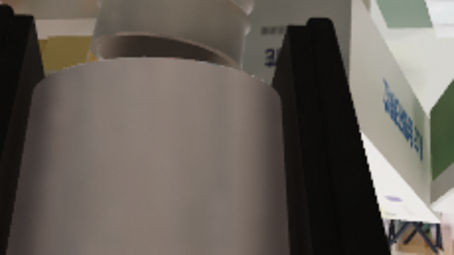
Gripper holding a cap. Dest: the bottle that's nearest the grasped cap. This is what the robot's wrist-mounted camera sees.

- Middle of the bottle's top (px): (165, 61)
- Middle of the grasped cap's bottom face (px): (158, 103)
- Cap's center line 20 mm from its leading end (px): (150, 239)
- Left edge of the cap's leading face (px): (33, 97)

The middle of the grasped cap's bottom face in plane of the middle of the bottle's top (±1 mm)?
No
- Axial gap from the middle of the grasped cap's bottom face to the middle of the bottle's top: 7 mm
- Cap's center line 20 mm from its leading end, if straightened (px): (132, 238)
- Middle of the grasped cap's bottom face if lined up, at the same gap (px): (157, 102)
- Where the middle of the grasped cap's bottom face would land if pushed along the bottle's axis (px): (165, 62)

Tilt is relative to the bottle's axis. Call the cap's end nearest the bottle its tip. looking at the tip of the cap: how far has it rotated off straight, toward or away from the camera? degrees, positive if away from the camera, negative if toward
+4°

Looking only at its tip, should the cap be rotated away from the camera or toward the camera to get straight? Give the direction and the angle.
Toward the camera, 4°
